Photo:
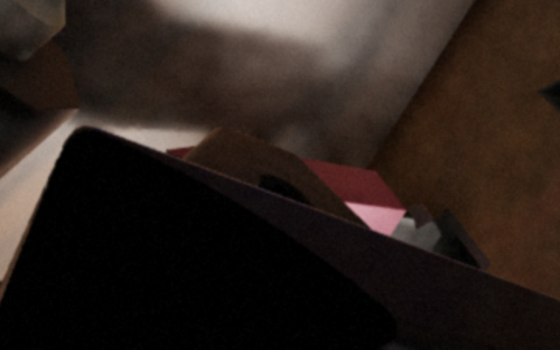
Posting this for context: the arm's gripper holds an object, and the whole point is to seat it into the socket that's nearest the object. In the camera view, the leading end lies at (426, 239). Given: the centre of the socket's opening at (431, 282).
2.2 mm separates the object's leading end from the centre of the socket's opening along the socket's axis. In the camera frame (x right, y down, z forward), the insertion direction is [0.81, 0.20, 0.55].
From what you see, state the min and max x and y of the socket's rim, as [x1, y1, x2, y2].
[387, 219, 481, 347]
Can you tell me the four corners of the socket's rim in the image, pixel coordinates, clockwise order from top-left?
(444, 219), (481, 266), (418, 347), (387, 297)
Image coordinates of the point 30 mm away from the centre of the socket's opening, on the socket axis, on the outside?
(305, 273)
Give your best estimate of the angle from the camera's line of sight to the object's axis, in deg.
43.2°
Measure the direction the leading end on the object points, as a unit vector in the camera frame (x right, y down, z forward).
[0.81, 0.19, 0.56]
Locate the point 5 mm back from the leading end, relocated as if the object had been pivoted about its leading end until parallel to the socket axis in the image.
(407, 237)
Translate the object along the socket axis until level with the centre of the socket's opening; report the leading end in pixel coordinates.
(434, 240)
